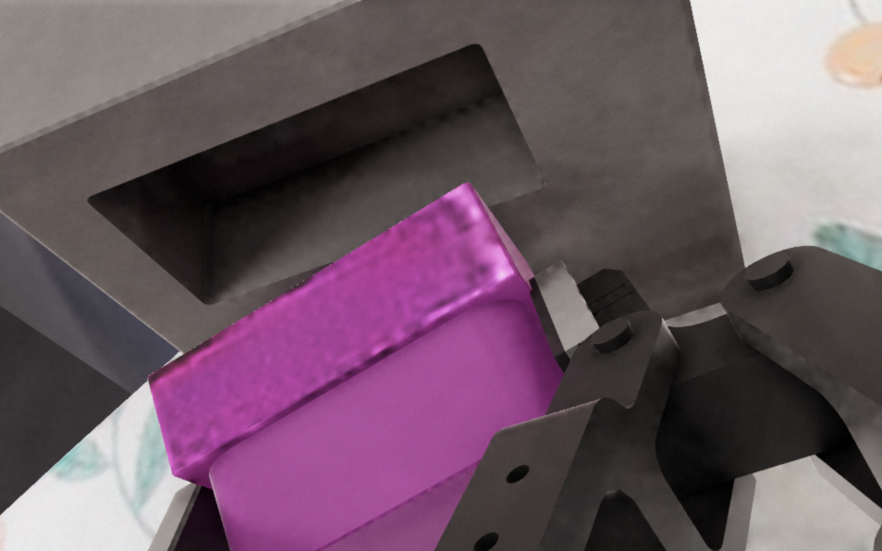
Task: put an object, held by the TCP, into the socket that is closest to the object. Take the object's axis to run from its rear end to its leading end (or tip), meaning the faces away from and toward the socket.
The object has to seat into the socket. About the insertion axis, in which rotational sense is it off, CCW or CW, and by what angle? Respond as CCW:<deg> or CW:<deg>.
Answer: CCW:3
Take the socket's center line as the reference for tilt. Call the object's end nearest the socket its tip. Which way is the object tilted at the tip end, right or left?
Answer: Left
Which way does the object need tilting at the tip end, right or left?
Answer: Right
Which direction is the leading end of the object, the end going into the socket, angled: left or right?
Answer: left
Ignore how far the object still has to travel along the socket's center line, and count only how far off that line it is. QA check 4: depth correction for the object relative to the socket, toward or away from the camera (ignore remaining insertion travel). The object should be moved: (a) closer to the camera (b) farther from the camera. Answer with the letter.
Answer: a
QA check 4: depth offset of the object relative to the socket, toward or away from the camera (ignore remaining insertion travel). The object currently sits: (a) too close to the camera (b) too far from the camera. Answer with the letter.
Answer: b
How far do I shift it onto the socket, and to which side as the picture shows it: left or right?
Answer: 2 mm to the left
